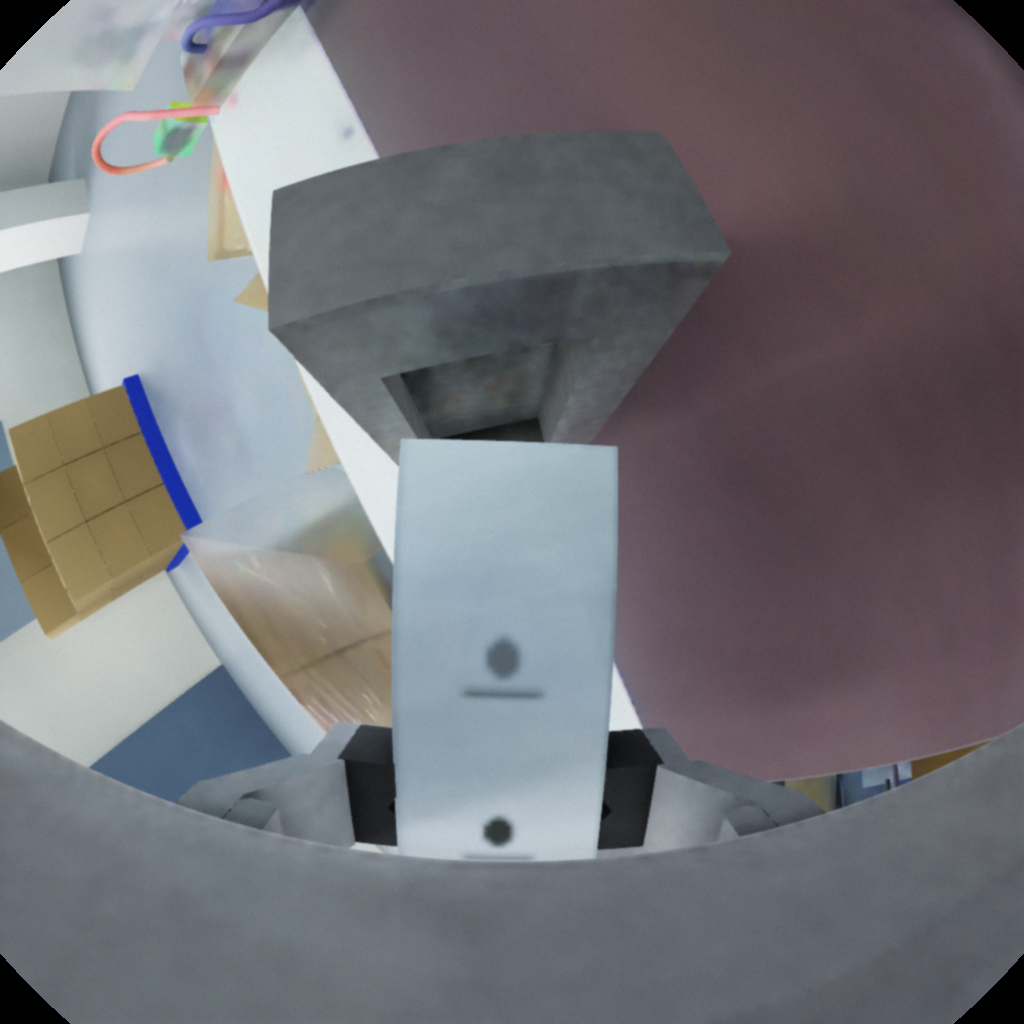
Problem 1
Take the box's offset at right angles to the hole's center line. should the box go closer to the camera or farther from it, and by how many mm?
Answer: farther from the camera, 2 mm

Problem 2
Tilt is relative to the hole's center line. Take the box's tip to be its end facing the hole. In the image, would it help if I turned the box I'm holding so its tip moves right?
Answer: No
